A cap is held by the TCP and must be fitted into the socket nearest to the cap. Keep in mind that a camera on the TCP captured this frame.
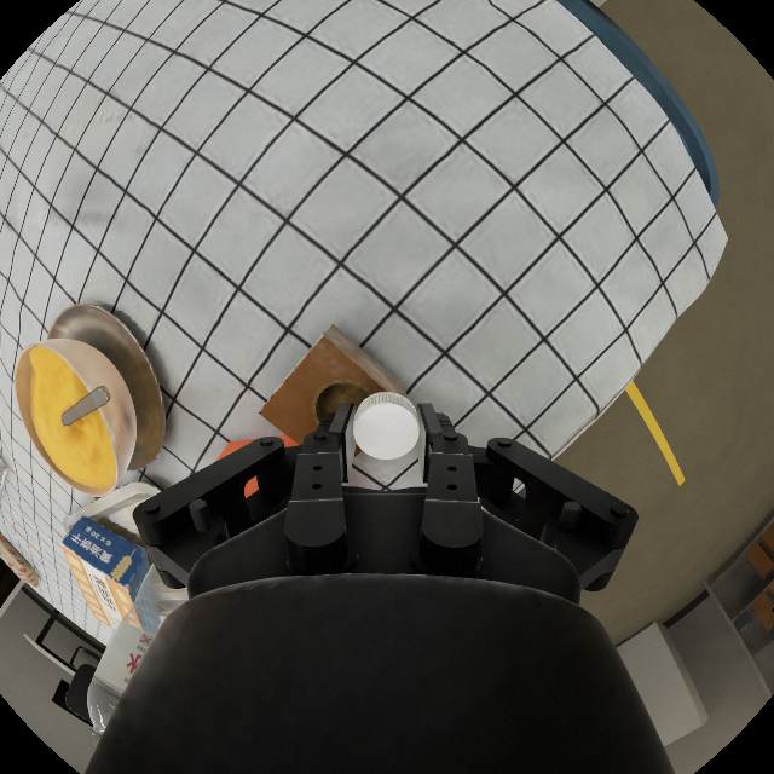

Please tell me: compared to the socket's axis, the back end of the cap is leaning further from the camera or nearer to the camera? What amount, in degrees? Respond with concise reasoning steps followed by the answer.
Leading end at (386, 420)
10 mm back along its center line: (386, 430)
If it were straight, that would be at (386, 431)
The difference has a component of 0.6 px nearer to the camera
At about 1.96 px/mm, that's 0.6 / 1.96 = 0.3 mm
Its back end leans asin(0.3 / 10) = 2° that way, so its leading end points further from the camera
=> 2° nearer
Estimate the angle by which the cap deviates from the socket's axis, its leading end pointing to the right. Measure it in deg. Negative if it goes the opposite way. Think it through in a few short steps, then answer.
Leading end at (386, 420)
10 mm back along its center line: (386, 430)
If it were straight, that would be at (386, 431)
The difference has a component of 0.1 px to the right
At about 2.27 px/mm, that's 0.1 / 2.27 = 0.0 mm
Its back end leans asin(0.0 / 10) = 0° that way
=> 0
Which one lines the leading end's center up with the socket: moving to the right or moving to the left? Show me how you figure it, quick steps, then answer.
Leading end at (386, 420), socket at (345, 410)
Gap along the axis ≈ 14.8 mm
Pushed straight in, it lands at (386, 406)
Its miss has a component of 40.4 px to the right
Scale that way ≈ 1.97 px/mm
Offset = 40.4 / 1.97 = 20.5 mm
=> left
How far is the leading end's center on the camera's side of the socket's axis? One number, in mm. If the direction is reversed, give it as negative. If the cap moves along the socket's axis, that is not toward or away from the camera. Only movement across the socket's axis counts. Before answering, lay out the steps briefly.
Leading end at (386, 420), socket at (345, 410)
Gap along the axis ≈ 14.8 mm
Pushed straight in, it lands at (386, 406)
Its miss has a component of 10.0 px nearer to the camera
Scale that way ≈ 1.75 px/mm
Offset = 10.0 / 1.75 = 5.7 mm
=> +5.7
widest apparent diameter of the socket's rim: 60 px
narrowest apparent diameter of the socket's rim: 53 px
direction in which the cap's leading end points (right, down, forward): [0.00, -0.36, 0.93]
